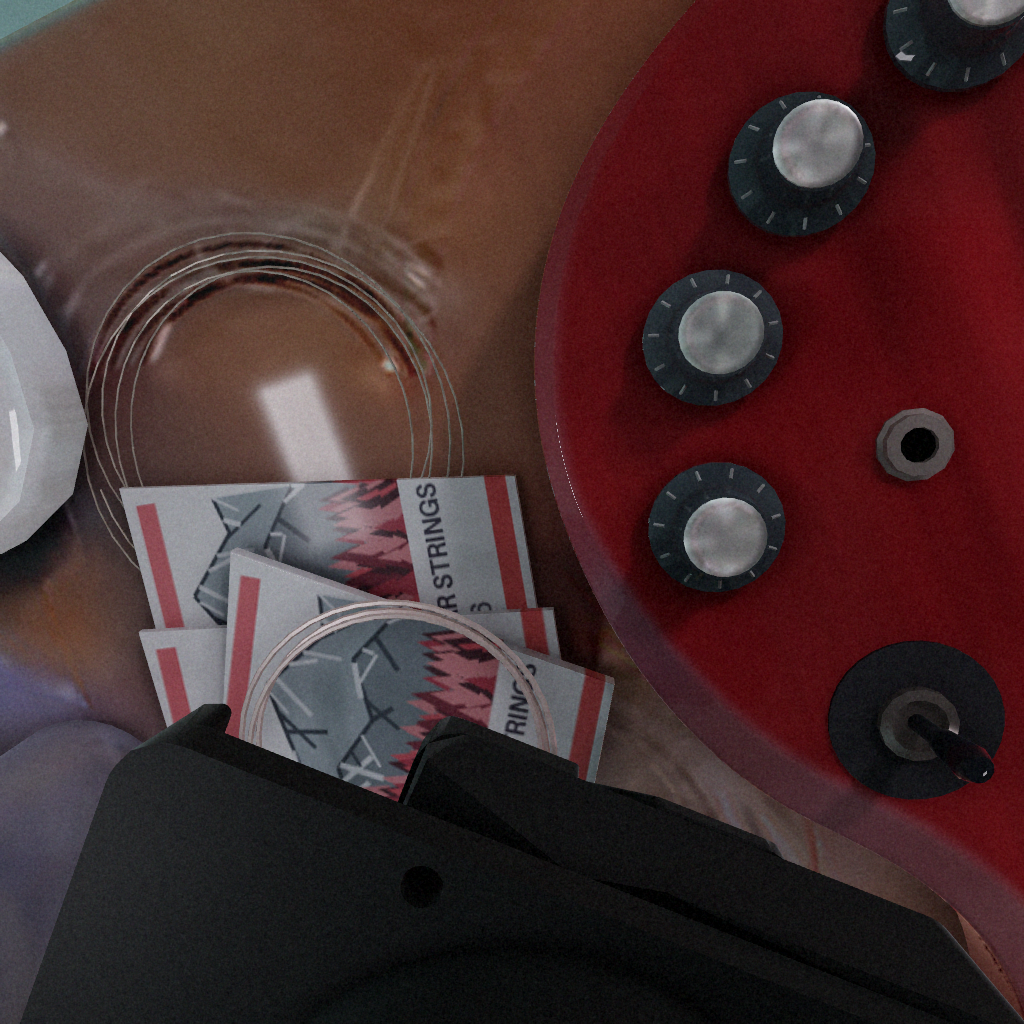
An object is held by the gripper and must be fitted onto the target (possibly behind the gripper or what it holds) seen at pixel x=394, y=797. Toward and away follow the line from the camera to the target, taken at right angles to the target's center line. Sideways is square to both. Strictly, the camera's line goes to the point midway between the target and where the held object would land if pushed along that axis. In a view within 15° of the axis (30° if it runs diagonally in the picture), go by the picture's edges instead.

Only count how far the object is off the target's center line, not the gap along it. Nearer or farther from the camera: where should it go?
farther
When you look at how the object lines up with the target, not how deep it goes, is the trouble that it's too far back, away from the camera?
No
